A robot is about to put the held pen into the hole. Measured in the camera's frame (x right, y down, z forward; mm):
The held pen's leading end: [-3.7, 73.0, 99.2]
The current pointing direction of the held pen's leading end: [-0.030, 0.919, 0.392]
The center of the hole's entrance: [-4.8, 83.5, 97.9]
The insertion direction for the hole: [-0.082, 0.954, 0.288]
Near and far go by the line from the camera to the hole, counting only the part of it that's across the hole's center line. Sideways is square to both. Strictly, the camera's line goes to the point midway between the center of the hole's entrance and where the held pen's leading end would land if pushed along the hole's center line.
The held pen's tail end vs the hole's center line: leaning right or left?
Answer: left
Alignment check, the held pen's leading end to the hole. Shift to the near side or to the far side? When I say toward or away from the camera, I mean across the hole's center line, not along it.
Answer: near side
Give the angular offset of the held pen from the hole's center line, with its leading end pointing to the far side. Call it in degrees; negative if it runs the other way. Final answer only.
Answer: 6
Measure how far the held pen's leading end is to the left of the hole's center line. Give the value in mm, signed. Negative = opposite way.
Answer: 0
